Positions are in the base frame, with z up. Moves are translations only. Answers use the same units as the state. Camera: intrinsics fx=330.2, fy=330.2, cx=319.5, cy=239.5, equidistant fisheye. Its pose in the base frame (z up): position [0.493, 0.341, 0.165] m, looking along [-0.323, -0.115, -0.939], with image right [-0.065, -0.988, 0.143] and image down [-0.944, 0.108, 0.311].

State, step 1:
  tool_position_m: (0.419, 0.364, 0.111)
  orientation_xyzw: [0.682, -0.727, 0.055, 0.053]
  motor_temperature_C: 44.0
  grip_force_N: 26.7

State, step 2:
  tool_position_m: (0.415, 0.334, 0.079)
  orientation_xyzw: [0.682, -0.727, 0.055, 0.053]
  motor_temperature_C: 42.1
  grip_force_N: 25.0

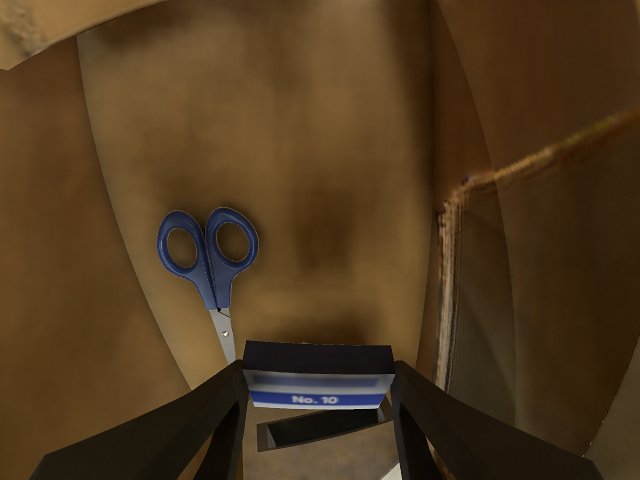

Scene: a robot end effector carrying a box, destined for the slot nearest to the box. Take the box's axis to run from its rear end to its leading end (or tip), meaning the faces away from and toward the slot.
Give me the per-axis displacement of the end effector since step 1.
(-0.004, -0.030, -0.032)

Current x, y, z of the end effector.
(0.415, 0.334, 0.079)

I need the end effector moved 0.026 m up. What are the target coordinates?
(0.415, 0.334, 0.105)
